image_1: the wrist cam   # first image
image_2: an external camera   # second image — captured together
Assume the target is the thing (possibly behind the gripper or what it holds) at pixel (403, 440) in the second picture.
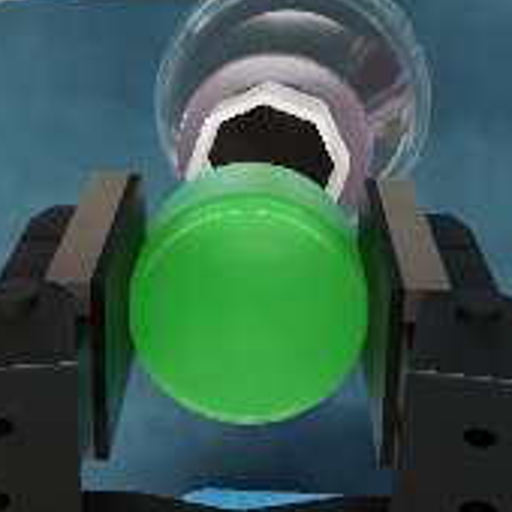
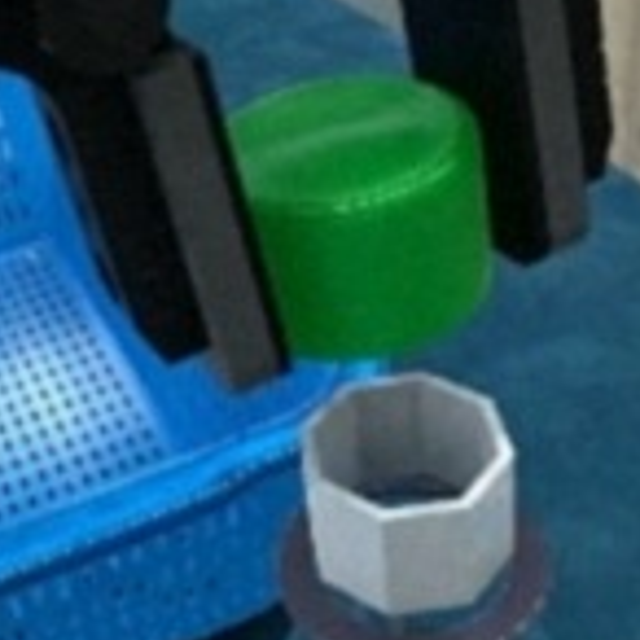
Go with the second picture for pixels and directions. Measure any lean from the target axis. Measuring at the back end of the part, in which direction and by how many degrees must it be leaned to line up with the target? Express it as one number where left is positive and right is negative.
-4°

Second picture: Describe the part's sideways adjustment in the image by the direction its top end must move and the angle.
Right, 4°

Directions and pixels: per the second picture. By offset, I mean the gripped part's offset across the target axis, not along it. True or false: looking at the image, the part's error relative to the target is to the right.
False

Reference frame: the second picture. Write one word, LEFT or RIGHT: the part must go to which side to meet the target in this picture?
RIGHT

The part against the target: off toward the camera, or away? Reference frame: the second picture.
away
